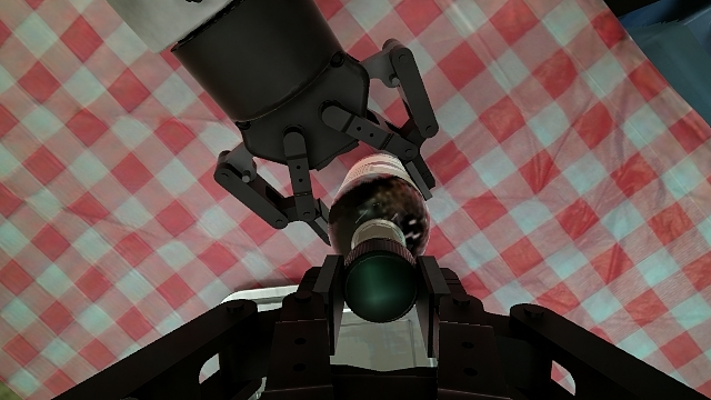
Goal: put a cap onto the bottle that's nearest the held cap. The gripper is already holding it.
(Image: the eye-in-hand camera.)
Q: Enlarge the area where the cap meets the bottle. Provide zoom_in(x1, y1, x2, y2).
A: zoom_in(320, 190, 470, 340)
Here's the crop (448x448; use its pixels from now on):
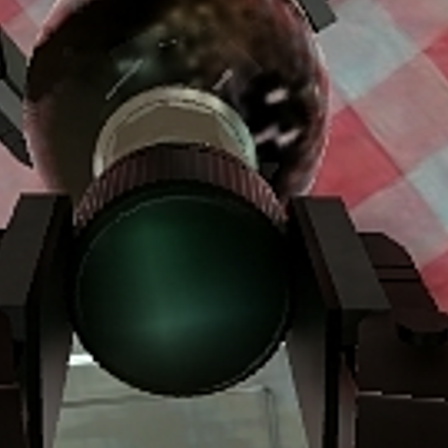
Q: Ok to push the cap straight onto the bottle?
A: No. Shift the cap 4.3 mm farther from the camera. Then push it straight on.
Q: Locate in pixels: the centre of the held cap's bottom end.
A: (179, 242)
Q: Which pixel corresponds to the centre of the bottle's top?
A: (175, 197)
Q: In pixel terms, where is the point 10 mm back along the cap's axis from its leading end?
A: (180, 272)
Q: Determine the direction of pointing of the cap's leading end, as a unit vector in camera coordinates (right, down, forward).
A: [0.05, -0.20, 0.98]
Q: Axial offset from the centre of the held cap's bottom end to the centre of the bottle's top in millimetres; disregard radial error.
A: 29.2 mm
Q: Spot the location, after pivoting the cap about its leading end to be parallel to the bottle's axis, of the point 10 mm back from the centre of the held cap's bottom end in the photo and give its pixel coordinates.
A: (179, 273)
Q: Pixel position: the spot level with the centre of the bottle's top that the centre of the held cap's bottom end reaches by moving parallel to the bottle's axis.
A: (178, 172)
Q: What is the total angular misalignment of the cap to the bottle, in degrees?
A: 1
